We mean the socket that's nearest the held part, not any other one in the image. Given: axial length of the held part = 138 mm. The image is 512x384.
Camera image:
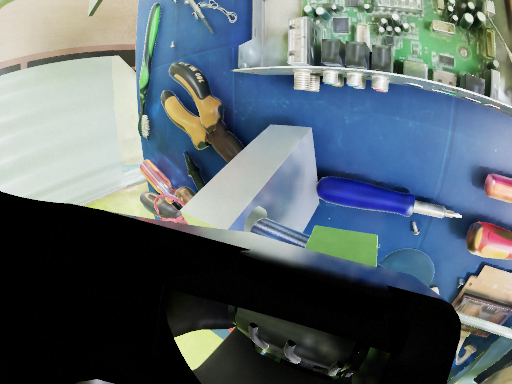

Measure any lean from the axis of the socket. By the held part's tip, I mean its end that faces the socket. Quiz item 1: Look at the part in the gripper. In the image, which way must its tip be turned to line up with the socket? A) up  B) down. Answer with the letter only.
B

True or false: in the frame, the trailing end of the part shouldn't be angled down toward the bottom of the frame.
True

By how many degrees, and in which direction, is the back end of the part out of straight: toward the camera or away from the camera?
7°, toward the camera

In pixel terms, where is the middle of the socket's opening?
[255, 226]

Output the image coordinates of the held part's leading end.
[257, 231]

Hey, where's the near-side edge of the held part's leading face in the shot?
[248, 228]

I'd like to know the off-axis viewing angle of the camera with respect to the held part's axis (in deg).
53°

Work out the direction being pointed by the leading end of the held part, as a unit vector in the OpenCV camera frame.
[-0.72, -0.24, 0.66]

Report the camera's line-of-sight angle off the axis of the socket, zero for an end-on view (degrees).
59°

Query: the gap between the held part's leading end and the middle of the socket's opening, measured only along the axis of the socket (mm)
1 mm

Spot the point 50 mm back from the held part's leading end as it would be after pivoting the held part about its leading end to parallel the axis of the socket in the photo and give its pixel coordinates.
[364, 267]

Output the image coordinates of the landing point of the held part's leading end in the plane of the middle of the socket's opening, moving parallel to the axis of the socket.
[255, 230]
